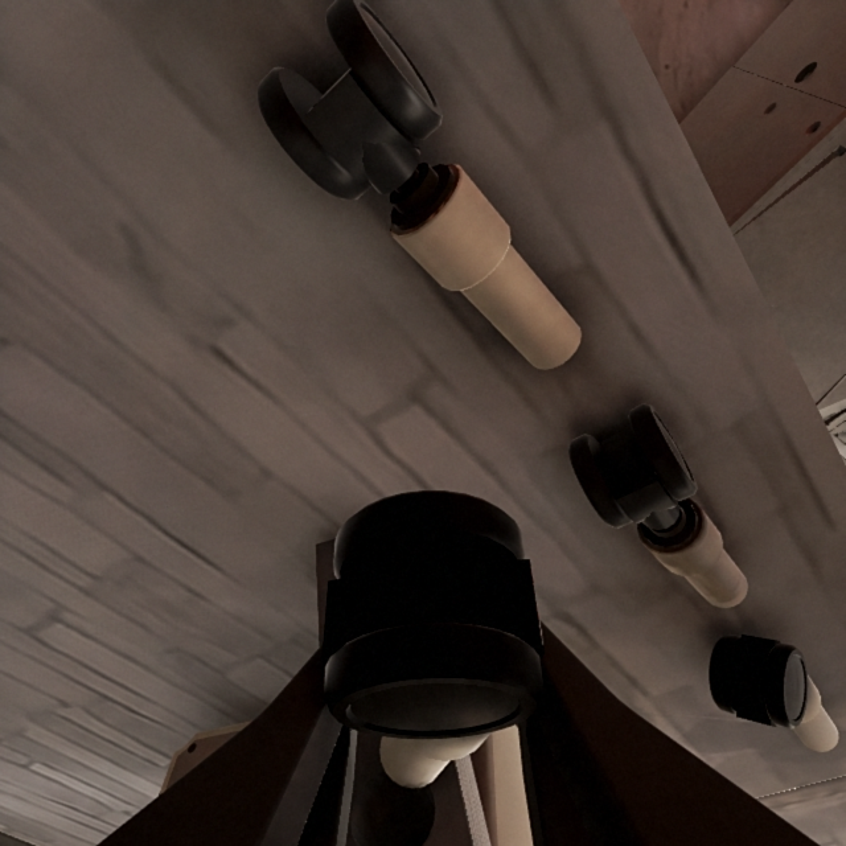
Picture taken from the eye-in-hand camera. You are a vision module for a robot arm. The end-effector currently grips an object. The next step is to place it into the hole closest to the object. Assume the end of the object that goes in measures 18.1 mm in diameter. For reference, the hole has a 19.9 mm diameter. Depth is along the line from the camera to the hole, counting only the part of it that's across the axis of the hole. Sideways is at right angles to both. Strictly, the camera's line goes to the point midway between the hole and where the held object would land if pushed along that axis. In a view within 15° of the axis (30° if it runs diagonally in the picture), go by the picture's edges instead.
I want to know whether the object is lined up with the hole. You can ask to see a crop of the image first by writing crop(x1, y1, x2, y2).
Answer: crop(210, 456, 600, 846)
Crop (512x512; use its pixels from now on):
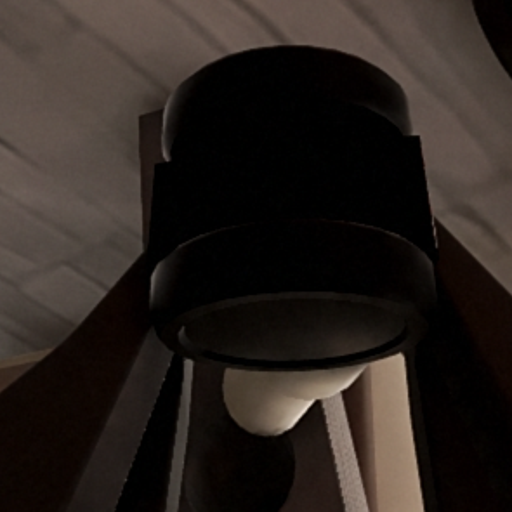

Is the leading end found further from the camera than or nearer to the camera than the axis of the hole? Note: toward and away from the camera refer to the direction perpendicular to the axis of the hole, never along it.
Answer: further

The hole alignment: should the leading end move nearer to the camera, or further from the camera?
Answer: nearer

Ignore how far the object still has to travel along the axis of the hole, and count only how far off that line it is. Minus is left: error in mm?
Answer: 10 mm

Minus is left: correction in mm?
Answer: -10 mm

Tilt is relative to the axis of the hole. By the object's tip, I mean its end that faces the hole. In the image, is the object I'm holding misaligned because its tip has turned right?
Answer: No

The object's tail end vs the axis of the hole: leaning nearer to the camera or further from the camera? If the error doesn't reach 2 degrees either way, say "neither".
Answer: nearer

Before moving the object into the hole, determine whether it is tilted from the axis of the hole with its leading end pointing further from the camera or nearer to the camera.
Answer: further
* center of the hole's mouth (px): [239, 468]
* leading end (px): [265, 387]
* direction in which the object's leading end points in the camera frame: [-0.17, 0.64, 0.75]
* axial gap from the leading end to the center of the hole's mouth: 4 mm
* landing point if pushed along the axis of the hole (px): [270, 398]
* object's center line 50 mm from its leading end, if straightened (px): [185, 219]
